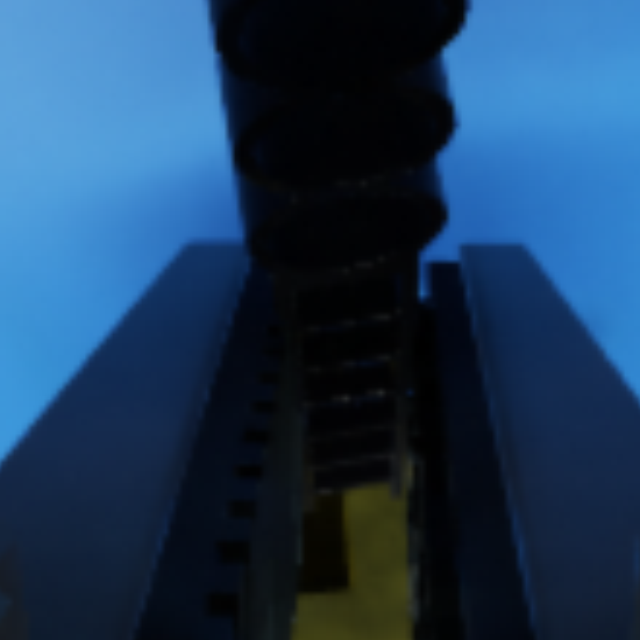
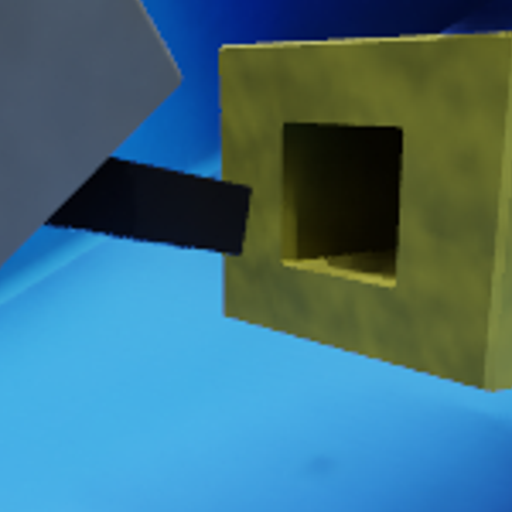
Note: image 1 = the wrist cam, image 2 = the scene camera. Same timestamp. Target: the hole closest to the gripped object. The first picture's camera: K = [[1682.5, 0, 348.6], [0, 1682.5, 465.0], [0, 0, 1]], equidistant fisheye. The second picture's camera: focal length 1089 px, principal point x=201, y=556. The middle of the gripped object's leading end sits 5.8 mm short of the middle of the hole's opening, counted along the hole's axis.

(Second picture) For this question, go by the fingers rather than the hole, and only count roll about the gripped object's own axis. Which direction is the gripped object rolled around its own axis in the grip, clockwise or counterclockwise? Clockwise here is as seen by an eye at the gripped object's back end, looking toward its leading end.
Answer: counterclockwise
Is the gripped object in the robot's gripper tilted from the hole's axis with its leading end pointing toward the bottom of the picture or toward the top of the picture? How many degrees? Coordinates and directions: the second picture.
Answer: down, 13 degrees
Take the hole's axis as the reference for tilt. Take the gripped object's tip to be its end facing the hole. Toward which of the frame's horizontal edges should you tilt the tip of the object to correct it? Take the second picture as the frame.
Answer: Toward the top edge
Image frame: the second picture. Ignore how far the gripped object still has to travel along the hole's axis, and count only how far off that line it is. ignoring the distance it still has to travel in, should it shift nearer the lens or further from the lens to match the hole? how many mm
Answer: nearer the lens, 7 mm
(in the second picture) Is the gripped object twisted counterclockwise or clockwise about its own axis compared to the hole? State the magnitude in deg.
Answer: counterclockwise, 3 degrees
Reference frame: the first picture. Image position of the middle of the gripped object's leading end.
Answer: x=348, y=475
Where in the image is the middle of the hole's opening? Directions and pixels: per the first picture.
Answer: x=266, y=538
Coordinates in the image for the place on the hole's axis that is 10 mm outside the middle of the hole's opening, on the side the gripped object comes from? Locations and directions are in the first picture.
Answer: x=256, y=471
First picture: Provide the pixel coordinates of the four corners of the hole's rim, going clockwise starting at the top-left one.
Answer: x=177, y=490, x=342, y=471, x=358, y=588, x=187, y=609
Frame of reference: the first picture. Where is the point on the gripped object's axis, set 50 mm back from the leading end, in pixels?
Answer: x=338, y=149
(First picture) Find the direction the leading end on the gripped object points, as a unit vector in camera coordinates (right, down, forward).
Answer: [0.01, 0.30, 0.95]
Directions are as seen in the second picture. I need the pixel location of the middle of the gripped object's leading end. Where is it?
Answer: x=216, y=219
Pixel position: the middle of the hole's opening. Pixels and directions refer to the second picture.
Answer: x=336, y=202
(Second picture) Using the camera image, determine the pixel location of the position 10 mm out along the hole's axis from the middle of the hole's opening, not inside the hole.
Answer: x=221, y=214
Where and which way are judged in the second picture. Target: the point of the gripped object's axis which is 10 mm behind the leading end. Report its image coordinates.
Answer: x=99, y=197
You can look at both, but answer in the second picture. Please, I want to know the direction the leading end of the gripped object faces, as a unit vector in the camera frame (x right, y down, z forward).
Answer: [0.81, -0.03, 0.59]
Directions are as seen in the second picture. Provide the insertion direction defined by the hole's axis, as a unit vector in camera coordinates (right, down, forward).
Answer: [0.83, -0.25, 0.50]
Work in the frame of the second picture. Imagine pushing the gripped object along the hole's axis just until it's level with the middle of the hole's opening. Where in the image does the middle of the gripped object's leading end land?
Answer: x=280, y=212
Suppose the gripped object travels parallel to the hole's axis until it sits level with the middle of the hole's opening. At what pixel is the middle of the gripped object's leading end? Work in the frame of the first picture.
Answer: x=350, y=514
